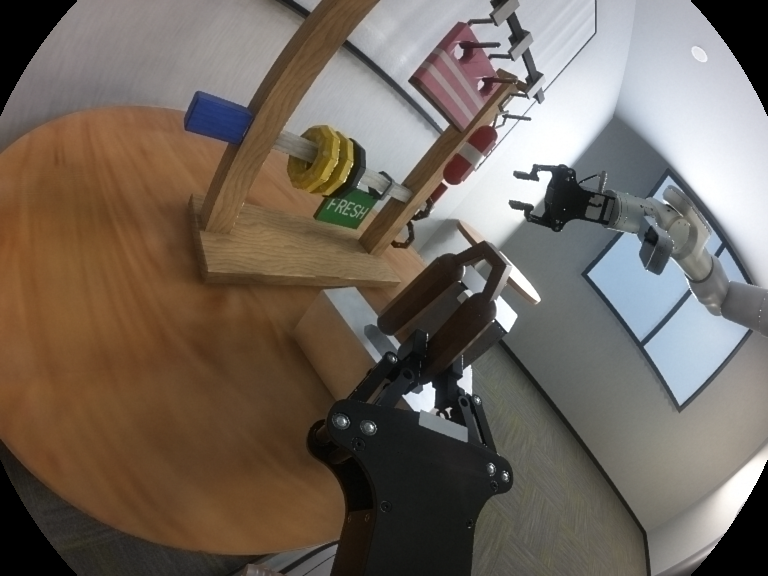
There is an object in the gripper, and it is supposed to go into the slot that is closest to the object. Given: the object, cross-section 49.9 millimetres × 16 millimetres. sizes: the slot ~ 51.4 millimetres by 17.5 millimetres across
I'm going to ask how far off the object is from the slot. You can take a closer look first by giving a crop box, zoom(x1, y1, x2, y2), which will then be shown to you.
zoom(300, 220, 540, 460)
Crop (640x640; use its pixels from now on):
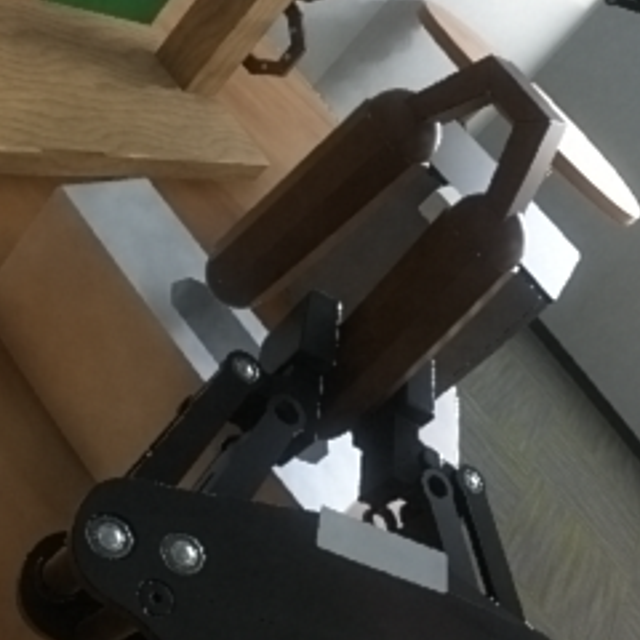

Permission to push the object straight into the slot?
Not yet. Tilt the object's rear end 5° away from the camera, pivoting on its leading end. Twist it 9° counterclockwise, as seen from its rear end. Then slide it straight in.
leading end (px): [259, 356]
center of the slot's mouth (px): [250, 368]
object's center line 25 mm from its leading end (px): [331, 288]
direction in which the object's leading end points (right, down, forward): [-0.55, 0.67, 0.50]
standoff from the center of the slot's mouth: 4 mm
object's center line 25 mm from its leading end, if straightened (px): [335, 285]
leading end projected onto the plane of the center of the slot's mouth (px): [248, 366]
